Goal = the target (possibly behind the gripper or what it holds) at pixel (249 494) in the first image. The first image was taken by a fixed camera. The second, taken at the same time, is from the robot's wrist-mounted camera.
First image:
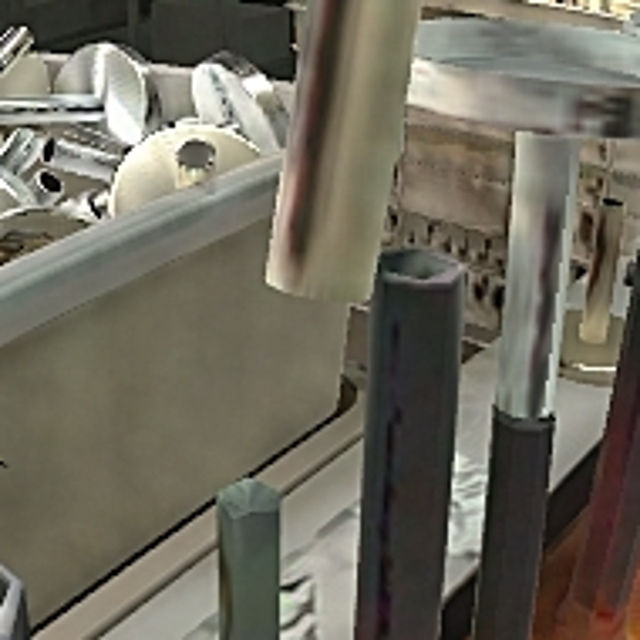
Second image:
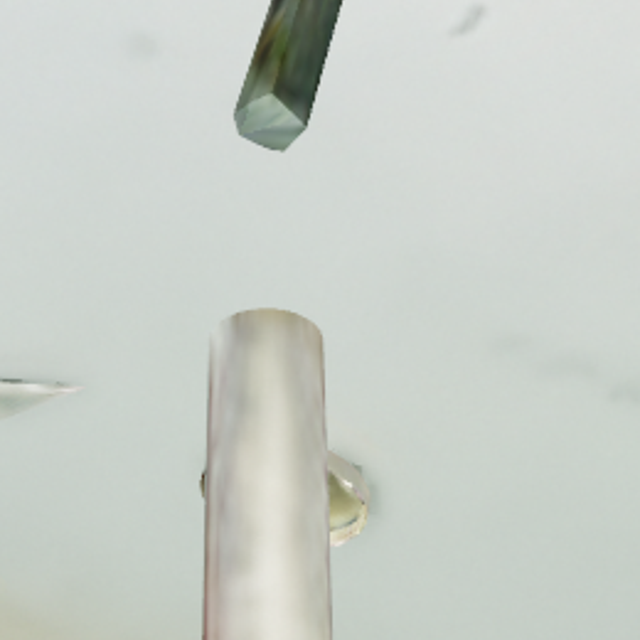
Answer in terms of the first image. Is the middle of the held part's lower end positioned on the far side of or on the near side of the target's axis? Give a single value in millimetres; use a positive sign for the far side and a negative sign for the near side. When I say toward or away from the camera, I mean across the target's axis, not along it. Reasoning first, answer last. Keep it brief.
The first image: leading end at [318, 287], target at [249, 494]
The second image: leading end at [266, 342], target at [267, 127]
Let g be the gap along the axis, d the offset away from the first image's camera, and s the offset to the right in the first image
s ≈ 8.2 mm
In the first image it looks 24.1 mm out along the axis: 0.83 g + 0.56 d - 0.02 s = 24.1
In the second image it looks 22.0 mm out along the axis: 0.68 g - 0.44 d + 0.59 s = 22.0
Solving: g = 27.2 mm, d = 3.0 mm
So: 3.0
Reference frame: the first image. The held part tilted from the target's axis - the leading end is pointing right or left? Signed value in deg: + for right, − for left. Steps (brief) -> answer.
Leading end at [318, 287]
30 mm back along its center line: [359, 32]
If it were straight, that would be at [321, 34]
The difference has a component of 41.2 px right
At about 9.4 px/mm, that's 41.2 / 9.4 = 4.4 mm
Its tail end leans asin(4.4 / 30) = 8° that way, so its leading end points left
So: -8
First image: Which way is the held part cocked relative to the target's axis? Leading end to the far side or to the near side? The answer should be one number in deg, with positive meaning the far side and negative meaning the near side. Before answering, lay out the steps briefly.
If it were straight, the held part would be seen about 66° from end-on
It's seen about 77° from end-on
Its tail end leans 77 - 66 = 11° to the far side, so its leading end points to the near side
So: -11
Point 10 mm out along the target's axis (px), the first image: [248, 426]
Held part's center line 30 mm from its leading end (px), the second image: [267, 597]
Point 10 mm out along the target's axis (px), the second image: [248, 183]
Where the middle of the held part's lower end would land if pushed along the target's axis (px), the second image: [315, 174]
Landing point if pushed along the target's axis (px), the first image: [313, 482]
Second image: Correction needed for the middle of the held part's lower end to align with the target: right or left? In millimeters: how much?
Left, 7.2 mm
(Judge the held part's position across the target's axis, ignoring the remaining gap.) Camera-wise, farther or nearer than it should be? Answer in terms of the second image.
Farther
